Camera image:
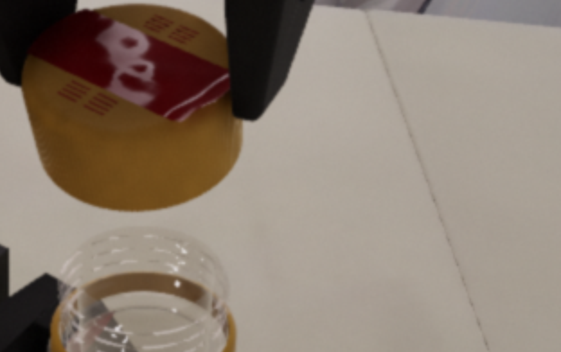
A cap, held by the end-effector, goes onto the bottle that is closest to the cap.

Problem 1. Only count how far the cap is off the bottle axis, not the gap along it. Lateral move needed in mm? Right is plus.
0.7 mm
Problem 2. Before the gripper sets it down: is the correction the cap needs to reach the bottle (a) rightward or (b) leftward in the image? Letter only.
a
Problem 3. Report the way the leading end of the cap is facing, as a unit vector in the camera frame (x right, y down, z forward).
[-0.02, 0.57, 0.82]
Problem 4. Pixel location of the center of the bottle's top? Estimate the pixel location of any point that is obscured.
[146, 268]
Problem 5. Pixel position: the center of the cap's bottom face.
[141, 136]
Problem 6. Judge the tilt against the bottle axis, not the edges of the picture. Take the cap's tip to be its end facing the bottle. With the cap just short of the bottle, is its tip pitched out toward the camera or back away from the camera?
Back away from the camera
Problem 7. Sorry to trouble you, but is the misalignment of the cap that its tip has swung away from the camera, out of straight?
Yes
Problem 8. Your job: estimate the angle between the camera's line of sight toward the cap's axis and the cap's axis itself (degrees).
49
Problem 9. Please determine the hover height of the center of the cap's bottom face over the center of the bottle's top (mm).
19.8
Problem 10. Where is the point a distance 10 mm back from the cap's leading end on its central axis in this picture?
[133, 80]
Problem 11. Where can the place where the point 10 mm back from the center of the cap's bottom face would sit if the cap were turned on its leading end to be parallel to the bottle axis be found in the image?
[141, 70]
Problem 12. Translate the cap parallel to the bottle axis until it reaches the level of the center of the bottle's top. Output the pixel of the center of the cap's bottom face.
[141, 248]
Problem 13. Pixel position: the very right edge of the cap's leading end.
[242, 132]
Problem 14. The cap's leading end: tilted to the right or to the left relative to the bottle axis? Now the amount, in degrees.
6 deg right
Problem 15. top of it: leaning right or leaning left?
left
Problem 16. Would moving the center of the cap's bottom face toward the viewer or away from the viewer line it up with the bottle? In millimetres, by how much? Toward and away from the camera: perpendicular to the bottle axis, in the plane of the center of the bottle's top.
5.5 mm toward
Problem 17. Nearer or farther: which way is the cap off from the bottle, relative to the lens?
Farther
